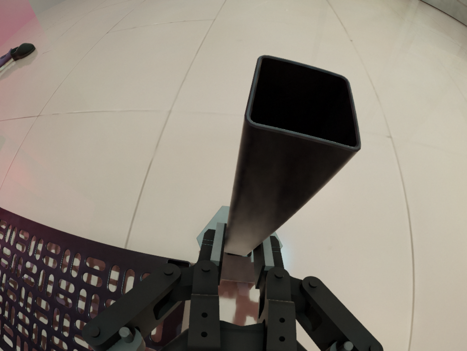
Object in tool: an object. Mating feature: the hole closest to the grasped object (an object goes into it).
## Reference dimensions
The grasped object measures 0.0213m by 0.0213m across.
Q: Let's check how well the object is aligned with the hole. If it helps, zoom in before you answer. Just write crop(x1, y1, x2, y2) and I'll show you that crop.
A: crop(190, 170, 290, 270)
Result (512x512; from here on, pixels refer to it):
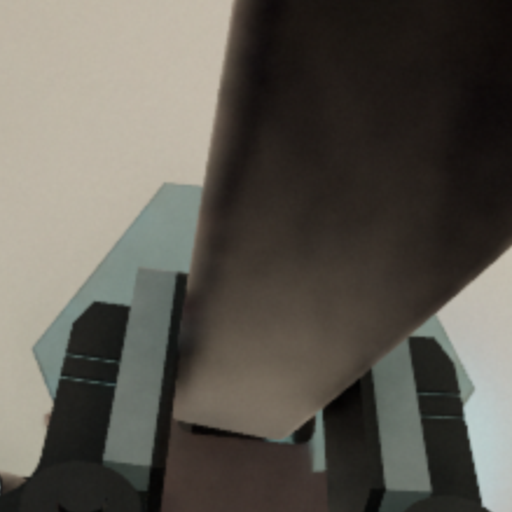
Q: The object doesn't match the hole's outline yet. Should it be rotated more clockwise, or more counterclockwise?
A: It should be rotated more counterclockwise.
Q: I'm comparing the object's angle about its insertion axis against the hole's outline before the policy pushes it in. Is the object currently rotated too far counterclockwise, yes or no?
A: No.
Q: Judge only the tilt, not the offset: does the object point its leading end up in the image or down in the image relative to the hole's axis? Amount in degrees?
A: 2° up
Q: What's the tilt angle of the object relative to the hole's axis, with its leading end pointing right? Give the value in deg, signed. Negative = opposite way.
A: -6
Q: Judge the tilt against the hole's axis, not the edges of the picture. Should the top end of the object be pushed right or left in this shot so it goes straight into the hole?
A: Left.
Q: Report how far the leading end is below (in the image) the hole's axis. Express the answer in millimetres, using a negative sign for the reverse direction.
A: 4.0
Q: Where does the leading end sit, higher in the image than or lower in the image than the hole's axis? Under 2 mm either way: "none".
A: Lower
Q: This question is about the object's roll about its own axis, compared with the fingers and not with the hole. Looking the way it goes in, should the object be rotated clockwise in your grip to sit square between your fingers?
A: No
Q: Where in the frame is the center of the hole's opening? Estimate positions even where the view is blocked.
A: [251, 372]
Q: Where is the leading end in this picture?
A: [239, 370]
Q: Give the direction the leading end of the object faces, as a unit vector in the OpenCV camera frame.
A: [-0.07, 0.43, 0.90]
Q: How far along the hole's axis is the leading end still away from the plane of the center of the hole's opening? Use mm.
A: Can't tell exactly from nearly end-on: about 14 to 38 mm. A look from the side would help.
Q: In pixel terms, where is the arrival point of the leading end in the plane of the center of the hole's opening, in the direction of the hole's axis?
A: [242, 392]
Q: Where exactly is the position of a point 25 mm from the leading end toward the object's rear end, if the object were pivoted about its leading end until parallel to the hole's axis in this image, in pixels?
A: [233, 337]
